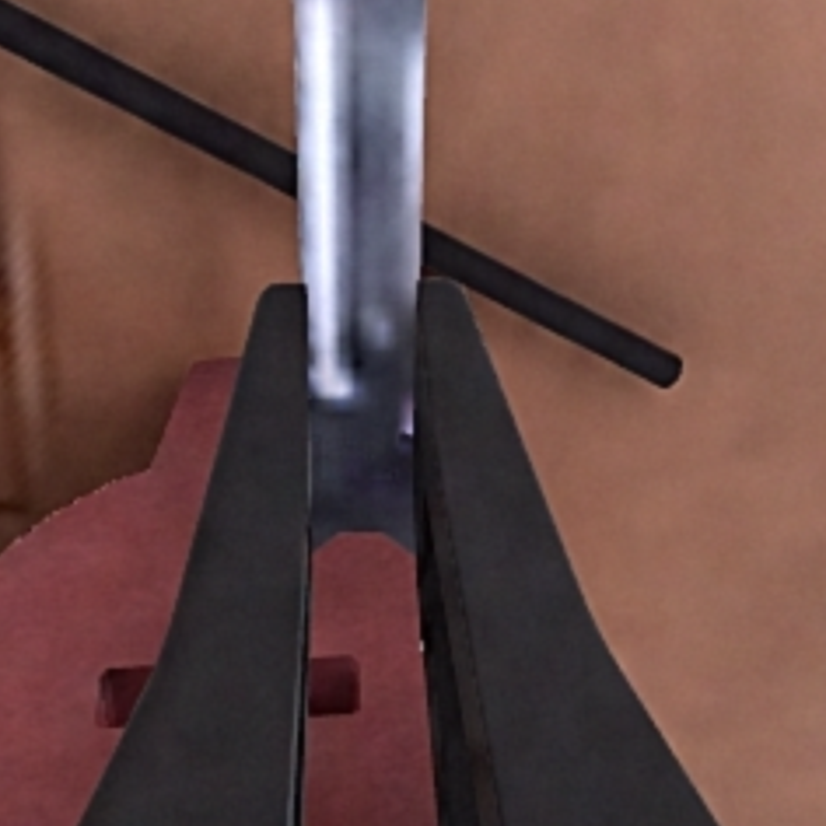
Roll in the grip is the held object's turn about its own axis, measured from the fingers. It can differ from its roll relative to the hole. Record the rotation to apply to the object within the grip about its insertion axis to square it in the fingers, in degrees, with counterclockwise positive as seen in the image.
+3°
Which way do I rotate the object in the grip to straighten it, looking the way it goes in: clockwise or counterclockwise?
counterclockwise
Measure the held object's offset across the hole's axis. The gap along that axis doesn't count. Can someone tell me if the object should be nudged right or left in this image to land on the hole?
It should be nudged left.
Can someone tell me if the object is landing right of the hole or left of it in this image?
It's landing right of it.
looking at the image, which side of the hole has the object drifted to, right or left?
right
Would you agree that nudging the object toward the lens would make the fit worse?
Yes
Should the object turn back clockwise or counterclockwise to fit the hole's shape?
counterclockwise
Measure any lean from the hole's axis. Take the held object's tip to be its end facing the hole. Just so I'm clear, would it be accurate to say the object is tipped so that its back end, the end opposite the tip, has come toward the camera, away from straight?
No
